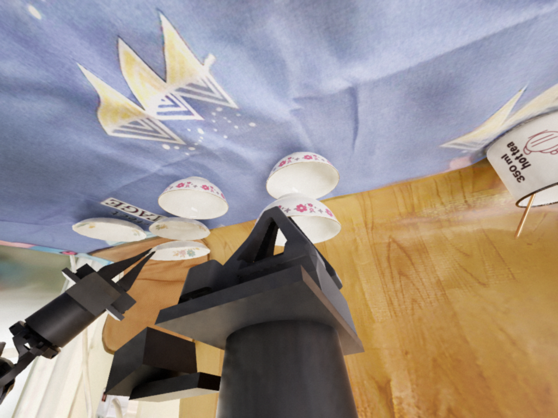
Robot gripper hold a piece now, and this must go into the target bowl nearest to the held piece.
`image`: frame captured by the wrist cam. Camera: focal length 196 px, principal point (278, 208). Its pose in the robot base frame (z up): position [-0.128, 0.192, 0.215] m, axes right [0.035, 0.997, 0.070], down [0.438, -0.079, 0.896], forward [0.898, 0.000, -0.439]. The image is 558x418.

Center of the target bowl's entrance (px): (302, 185)
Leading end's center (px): (293, 201)
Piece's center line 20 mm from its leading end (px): (294, 218)
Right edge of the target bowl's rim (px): (338, 180)
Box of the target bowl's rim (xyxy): [267, 162, 338, 201]
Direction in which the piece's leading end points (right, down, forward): [-0.03, -0.89, 0.45]
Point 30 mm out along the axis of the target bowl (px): (305, 206)
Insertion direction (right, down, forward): [-0.07, -0.90, 0.44]
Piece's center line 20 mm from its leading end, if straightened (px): (295, 218)
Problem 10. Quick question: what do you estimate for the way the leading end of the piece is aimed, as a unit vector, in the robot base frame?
[0.01, 0.04, -1.00]
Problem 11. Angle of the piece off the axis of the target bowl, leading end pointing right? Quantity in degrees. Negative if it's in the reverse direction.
2
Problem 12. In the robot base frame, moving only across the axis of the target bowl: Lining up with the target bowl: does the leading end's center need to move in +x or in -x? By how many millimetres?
Hard to tell from this view: somewhere between 8 mm +x and 19 mm +x. I'd look again from closer, or from another side.
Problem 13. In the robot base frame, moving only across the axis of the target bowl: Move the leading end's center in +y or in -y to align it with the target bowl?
+y
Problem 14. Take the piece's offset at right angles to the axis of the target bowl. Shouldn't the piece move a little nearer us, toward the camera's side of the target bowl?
No
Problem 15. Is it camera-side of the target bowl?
Yes.
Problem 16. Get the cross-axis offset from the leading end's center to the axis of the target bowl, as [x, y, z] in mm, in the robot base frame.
[15.1, 14.7, 0.0]
